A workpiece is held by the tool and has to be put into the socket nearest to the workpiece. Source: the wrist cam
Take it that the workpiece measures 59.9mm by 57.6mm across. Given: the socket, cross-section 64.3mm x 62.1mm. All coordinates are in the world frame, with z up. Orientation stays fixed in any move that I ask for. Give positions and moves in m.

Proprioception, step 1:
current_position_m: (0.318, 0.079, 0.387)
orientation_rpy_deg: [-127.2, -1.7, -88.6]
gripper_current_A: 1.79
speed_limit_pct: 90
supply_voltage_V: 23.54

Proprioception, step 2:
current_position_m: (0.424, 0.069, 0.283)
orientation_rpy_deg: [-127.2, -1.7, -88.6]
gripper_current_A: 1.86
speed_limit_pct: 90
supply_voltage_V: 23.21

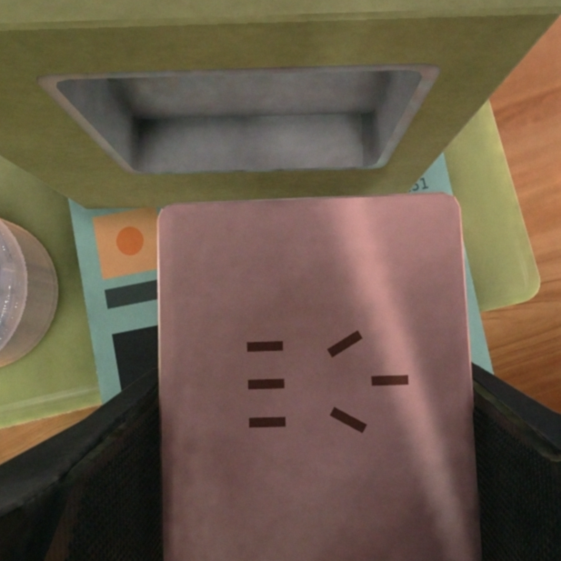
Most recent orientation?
[-127.2, -1.7, -88.6]
